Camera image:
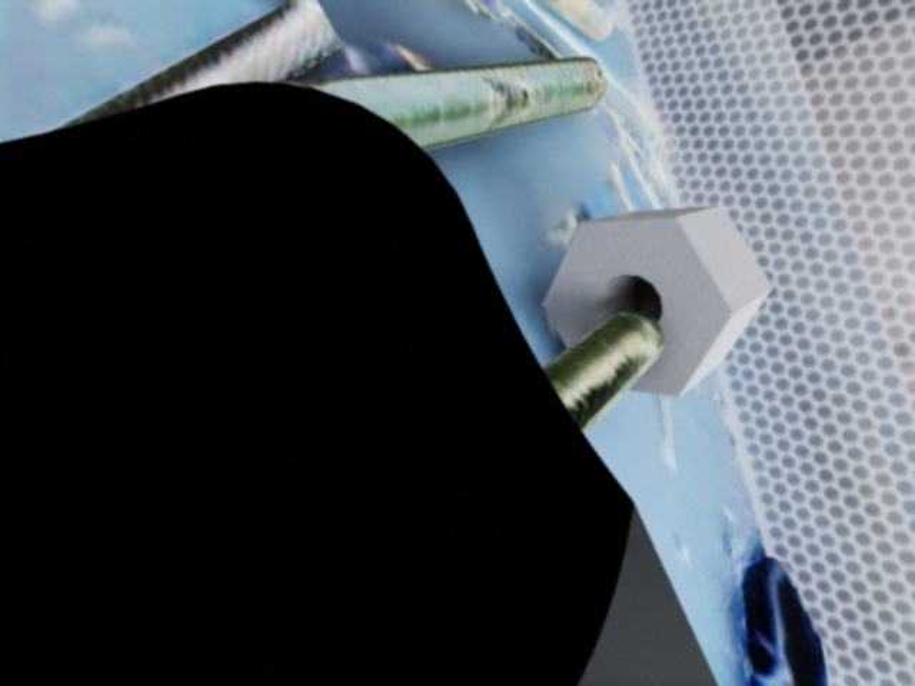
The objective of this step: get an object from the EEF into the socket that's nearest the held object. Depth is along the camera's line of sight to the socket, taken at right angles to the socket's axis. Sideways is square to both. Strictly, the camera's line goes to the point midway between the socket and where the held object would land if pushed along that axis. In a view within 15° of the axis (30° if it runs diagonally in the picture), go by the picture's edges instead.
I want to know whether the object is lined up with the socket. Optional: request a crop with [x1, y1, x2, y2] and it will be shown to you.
[480, 200, 700, 420]
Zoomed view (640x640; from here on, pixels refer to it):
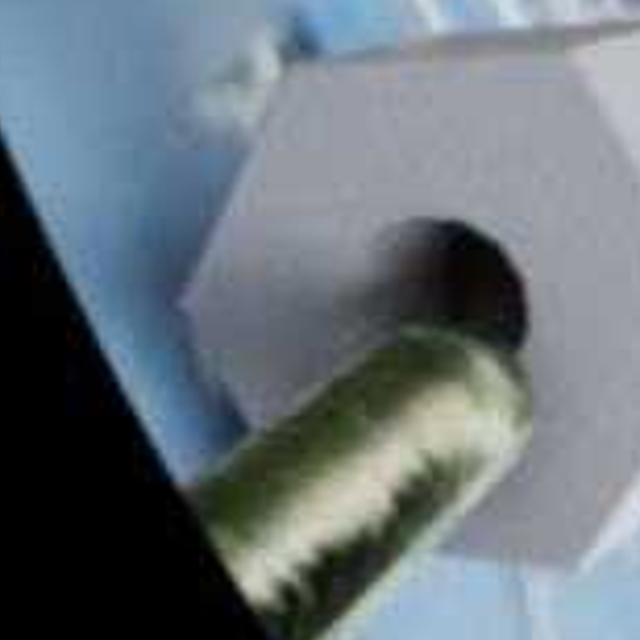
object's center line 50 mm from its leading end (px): [285, 544]
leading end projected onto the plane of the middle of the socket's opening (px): [448, 397]
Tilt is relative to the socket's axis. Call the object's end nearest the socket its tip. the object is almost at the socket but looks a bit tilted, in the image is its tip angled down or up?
its tip is angled up.
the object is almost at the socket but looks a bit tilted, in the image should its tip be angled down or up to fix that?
its tip should be angled down.
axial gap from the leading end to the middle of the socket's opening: 2.5 mm
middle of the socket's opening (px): [428, 314]
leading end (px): [441, 402]
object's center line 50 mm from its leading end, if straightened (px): [255, 505]
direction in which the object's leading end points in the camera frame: [0.58, -0.33, 0.75]
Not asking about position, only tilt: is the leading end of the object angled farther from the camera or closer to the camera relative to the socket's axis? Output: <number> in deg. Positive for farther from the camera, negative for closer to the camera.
+1.1
